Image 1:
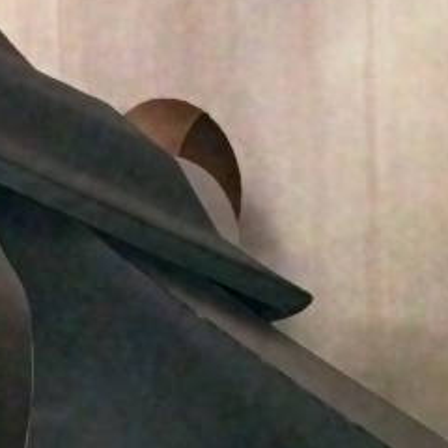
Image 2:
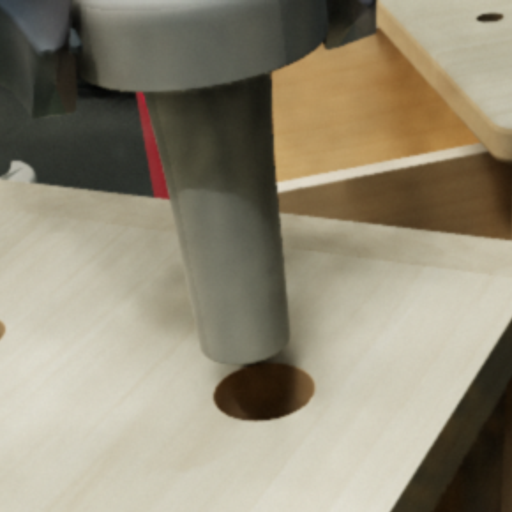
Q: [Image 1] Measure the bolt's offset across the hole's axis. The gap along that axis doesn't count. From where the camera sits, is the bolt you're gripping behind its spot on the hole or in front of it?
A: In front
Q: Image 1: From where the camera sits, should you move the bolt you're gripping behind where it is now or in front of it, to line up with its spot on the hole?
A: Behind
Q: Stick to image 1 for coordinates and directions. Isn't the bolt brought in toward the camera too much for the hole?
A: Yes
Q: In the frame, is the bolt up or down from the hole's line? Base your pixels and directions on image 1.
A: It's down from the line in the frame.
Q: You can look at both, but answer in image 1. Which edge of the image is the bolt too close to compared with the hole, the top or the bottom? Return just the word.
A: bottom
